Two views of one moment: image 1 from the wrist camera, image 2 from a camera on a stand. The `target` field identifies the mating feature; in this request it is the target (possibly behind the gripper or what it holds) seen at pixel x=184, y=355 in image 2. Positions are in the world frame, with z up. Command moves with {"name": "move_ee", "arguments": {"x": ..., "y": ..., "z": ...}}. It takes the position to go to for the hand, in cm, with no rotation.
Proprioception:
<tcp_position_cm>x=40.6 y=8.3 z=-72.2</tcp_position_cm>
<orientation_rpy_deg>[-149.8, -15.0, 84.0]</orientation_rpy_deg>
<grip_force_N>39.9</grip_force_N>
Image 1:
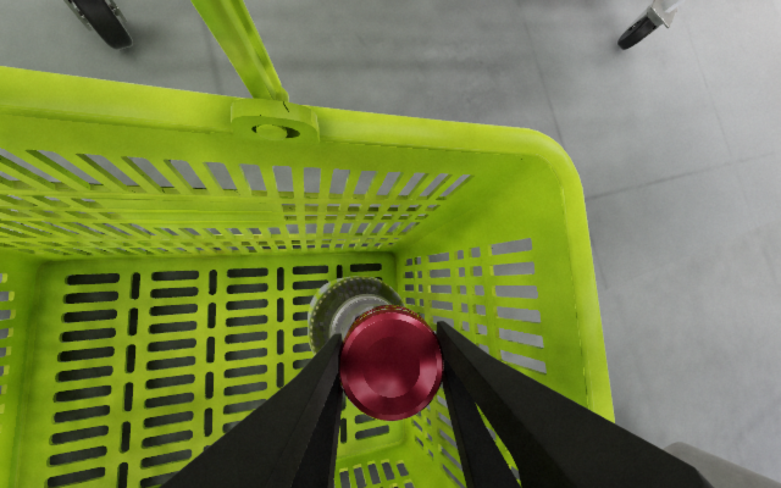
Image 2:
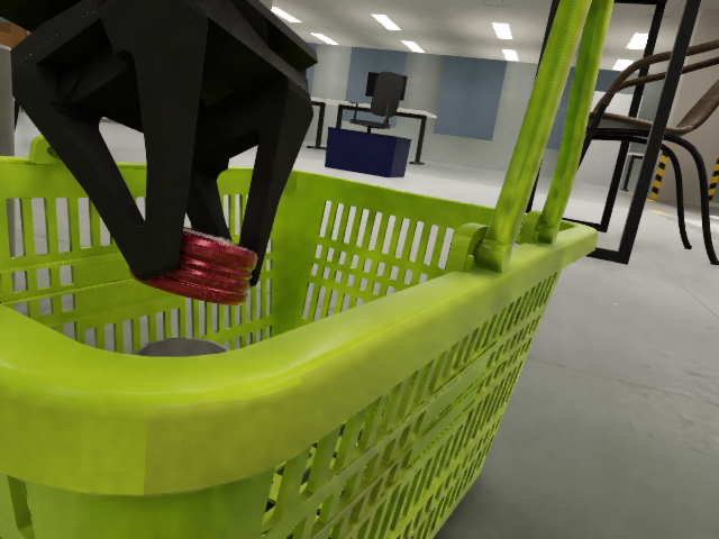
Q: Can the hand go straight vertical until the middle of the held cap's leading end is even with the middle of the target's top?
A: {"name": "move_ee", "arguments": {"x": 40.6, "y": 8.3, "z": -74.5}}
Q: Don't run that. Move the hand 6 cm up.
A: {"name": "move_ee", "arguments": {"x": 40.6, "y": 8.3, "z": -66.2}}
